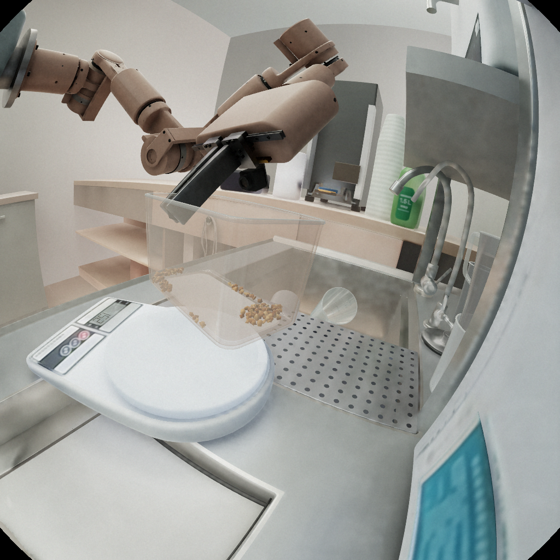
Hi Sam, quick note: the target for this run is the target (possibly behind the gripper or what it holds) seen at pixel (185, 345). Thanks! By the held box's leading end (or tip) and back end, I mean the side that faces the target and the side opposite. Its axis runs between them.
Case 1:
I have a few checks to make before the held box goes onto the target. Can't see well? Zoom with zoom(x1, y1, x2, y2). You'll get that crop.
zoom(40, 200, 350, 510)
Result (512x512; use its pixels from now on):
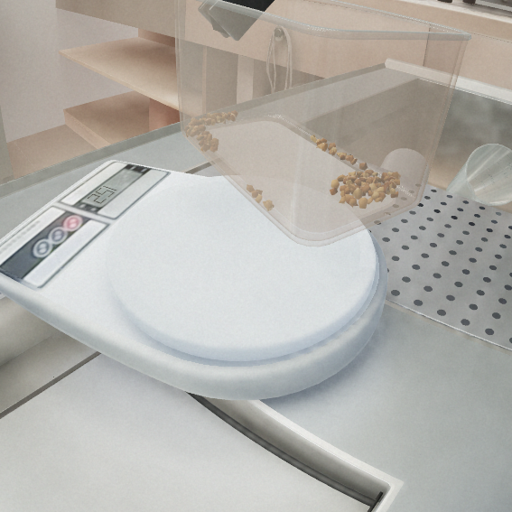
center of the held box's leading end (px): [285, 164]
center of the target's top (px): [239, 239]
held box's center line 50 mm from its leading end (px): [293, 68]
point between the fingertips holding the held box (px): [218, 24]
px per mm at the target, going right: 1.9
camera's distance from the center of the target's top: 22.4 cm
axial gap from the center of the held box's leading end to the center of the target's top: 36.0 mm
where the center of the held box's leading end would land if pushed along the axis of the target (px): [283, 223]
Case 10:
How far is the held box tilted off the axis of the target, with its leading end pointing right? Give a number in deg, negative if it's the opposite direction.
-1
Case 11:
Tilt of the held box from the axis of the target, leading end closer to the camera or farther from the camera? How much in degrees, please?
0°
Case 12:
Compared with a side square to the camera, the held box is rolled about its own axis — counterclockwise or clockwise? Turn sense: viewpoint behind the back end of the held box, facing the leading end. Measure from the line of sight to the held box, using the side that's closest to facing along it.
counterclockwise
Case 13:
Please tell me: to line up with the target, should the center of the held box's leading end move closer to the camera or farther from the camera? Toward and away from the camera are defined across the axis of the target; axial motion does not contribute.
closer
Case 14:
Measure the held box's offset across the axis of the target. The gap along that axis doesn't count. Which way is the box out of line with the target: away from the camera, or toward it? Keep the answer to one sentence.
It is out of line away from the camera.
